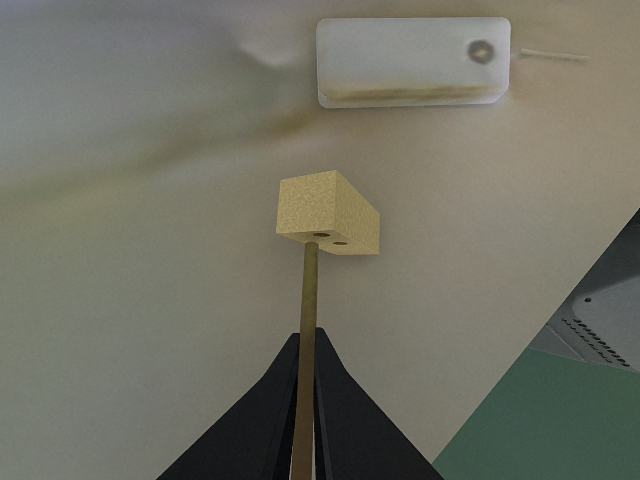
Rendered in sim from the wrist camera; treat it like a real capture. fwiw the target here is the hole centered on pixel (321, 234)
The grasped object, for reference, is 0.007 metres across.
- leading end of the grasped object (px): (311, 244)
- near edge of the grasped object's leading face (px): (311, 241)
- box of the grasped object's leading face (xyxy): [304, 241, 318, 247]
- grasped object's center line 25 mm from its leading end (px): (309, 293)
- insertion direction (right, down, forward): [0.05, -0.98, 0.19]
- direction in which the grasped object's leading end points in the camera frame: [0.02, -0.87, 0.49]
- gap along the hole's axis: 3.4 mm
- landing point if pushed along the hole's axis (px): (312, 238)
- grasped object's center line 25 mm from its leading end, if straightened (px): (308, 295)
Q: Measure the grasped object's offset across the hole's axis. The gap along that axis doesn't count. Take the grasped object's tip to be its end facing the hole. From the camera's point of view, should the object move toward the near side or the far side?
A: Toward the near side.
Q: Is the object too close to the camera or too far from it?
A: Too far
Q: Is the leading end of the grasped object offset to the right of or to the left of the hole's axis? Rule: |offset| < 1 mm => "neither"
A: left
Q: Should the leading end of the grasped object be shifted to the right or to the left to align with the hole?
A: right
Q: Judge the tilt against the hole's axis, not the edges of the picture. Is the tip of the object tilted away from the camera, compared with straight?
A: Yes
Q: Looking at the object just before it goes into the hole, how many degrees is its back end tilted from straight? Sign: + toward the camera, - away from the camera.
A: +19°
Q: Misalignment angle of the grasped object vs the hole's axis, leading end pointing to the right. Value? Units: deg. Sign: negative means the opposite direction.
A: -1
